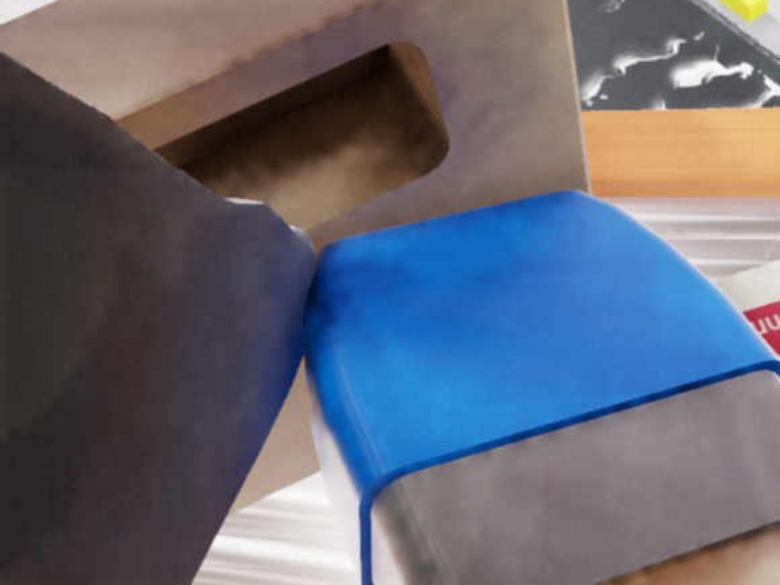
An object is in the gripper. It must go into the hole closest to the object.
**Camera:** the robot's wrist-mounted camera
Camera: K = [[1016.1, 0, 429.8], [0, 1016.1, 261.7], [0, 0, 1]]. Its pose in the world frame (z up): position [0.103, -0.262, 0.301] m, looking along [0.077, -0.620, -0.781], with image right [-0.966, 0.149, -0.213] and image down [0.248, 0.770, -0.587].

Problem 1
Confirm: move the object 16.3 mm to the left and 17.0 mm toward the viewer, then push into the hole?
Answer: No. Tilt the object's rear end 6° away from the viewer, pivoting on its leading end. Turn it 17° anticlockwise, as seen from its rear end. Then make that move, and guide it straight in.
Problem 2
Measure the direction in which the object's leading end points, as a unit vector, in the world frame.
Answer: [0.25, -0.96, -0.10]
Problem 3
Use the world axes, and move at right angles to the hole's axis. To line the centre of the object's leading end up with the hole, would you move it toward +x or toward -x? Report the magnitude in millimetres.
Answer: +x, 16.4 mm
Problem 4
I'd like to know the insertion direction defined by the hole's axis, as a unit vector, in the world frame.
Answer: [0.24, -0.97, 0.00]
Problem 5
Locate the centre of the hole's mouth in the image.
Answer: [257, 183]
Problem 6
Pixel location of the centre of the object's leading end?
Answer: [448, 262]
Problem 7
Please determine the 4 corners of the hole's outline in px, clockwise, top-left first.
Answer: [20, 209], [418, 29], [455, 161], [113, 320]
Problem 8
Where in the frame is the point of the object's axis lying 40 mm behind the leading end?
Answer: [601, 517]
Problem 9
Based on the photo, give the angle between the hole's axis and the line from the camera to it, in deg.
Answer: 43°
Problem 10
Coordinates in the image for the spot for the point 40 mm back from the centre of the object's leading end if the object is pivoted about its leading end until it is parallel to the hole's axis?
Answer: [604, 535]
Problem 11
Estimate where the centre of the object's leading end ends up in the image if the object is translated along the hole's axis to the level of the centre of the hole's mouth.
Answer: [418, 209]
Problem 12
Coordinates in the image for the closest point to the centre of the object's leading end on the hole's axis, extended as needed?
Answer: [281, 240]
